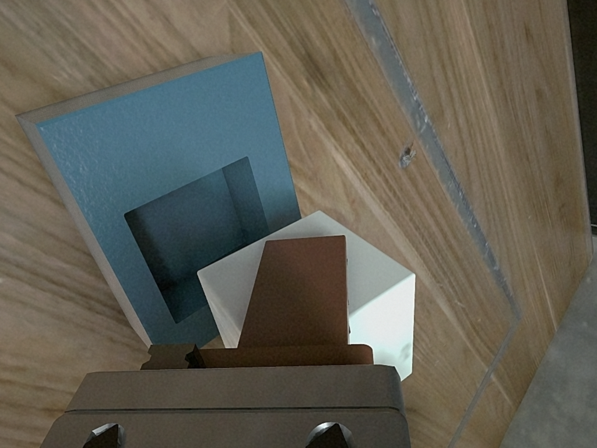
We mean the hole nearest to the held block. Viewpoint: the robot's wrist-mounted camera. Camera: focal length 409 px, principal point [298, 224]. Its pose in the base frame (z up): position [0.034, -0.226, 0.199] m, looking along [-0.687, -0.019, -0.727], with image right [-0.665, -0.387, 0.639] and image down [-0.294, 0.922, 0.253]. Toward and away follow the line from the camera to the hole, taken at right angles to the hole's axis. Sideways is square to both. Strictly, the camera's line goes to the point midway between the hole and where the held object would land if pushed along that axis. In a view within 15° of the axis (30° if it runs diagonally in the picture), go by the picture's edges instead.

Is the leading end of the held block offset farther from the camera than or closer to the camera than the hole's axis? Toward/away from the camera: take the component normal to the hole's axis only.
farther
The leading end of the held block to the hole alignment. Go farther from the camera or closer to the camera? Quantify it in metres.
closer, 0.0180 m
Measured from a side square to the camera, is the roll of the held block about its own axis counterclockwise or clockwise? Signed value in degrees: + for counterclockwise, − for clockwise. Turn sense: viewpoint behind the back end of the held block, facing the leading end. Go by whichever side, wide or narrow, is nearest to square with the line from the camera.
-22
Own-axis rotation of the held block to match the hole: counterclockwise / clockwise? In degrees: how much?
0°
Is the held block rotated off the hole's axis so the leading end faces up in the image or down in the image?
up
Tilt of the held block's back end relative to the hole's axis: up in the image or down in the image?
down
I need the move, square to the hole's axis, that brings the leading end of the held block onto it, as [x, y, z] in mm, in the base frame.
[17.0, -7.2, 0.0]
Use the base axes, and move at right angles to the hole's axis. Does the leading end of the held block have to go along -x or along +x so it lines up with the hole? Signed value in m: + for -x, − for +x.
-0.0170
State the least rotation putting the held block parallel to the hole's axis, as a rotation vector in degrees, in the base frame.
[11, 0, 0]
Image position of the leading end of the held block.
[273, 287]
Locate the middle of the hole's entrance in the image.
[212, 239]
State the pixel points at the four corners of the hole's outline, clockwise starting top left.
[122, 214], [247, 155], [277, 258], [175, 324]
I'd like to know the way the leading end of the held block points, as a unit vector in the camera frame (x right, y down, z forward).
[-0.55, -0.42, 0.72]
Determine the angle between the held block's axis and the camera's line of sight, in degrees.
47°
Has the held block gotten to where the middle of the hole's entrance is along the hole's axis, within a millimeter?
no
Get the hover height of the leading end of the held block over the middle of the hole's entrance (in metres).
0.0298 m
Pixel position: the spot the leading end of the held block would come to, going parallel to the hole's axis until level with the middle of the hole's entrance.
[235, 263]
